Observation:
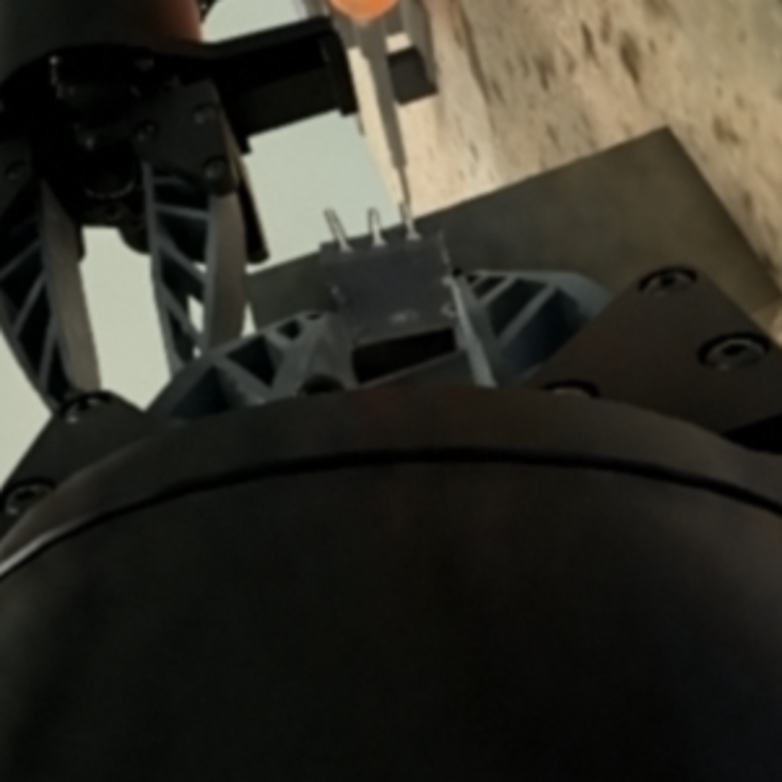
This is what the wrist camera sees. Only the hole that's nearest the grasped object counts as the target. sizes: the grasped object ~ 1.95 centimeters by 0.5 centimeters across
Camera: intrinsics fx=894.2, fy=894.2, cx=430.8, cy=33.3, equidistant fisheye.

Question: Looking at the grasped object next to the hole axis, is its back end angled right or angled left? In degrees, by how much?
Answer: 3.4° left

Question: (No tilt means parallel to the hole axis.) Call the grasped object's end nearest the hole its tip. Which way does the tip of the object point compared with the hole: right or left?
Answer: Right

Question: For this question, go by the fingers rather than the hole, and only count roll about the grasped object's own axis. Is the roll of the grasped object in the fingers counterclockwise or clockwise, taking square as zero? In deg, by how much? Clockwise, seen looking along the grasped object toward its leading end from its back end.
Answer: 1.9° clockwise

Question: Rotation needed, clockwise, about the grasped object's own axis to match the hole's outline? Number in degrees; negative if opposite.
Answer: -12.1

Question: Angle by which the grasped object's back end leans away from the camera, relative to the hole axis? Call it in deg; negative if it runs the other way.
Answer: 5.2

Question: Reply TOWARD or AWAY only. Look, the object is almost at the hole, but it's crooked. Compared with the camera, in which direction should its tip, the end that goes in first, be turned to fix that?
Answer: AWAY

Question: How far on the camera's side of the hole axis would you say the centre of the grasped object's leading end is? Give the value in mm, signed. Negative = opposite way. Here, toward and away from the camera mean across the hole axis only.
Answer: -1
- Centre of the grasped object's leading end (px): (408, 324)
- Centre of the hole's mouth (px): (405, 350)
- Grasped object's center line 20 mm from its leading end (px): (386, 261)
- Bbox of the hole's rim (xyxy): [344, 314, 467, 386]
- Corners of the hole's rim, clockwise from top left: (344, 352), (453, 314), (467, 346), (356, 386)
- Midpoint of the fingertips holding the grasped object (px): (390, 259)
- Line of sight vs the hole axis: 26.0°
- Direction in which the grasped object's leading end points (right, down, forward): [0.17, 0.75, 0.64]
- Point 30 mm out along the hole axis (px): (384, 271)
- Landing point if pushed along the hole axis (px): (414, 345)
